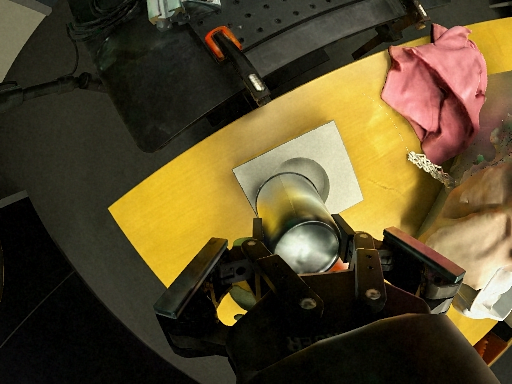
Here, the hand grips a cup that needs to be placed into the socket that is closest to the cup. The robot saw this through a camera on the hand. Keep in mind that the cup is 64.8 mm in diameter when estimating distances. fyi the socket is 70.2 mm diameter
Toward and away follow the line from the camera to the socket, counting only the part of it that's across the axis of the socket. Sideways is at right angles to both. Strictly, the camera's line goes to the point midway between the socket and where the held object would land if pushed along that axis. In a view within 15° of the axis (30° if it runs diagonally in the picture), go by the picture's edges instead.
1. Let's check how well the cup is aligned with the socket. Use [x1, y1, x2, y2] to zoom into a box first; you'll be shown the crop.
[200, 120, 360, 280]
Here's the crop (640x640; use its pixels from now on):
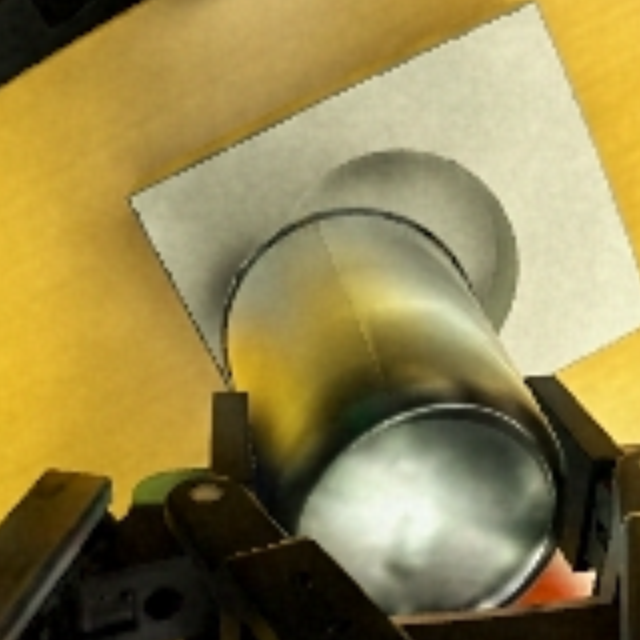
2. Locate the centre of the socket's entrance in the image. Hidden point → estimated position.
(398, 276)
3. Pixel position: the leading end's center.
(350, 333)
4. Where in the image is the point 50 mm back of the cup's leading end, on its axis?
(385, 419)
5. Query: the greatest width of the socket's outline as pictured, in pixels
253 px
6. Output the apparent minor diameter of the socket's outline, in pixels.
238 px
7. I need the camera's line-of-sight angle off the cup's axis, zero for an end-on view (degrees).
21.6°
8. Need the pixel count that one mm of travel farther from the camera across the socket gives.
3.4
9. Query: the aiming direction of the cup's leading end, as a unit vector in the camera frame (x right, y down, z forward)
[0.00, -0.29, 0.96]
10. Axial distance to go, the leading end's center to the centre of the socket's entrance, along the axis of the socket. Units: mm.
Hard to tell at this size: roughly 15 to 40 mm. A closer look would settle it.
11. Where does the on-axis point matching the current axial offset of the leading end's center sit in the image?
(416, 300)
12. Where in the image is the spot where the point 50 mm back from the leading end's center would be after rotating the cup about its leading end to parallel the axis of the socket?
(386, 413)
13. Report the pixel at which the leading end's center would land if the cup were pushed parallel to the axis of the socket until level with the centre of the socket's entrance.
(338, 306)
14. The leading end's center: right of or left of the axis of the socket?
Left
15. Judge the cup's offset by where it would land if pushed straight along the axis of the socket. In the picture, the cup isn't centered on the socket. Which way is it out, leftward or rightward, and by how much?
Leftward, 18 mm
